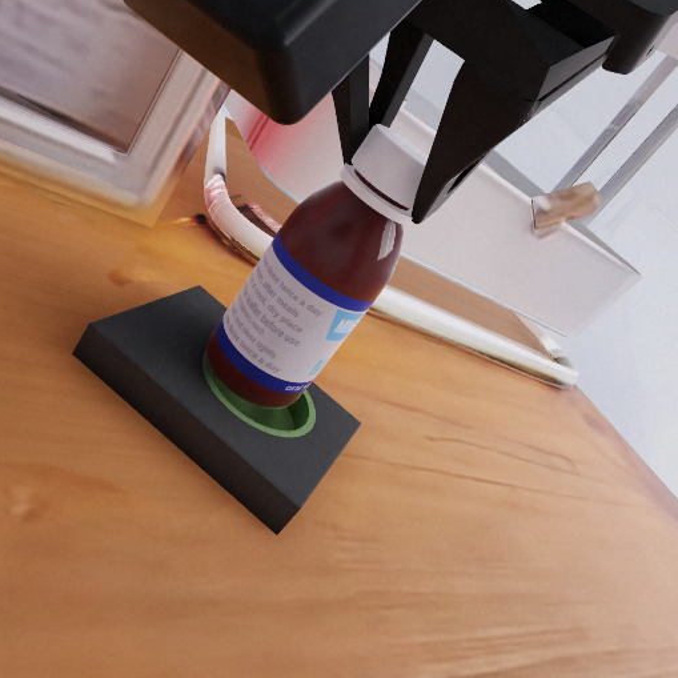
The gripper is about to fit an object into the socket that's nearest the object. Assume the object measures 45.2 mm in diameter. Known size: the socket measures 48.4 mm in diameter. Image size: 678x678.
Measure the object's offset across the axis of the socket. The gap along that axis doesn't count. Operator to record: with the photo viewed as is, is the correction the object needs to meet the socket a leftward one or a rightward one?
Rightward
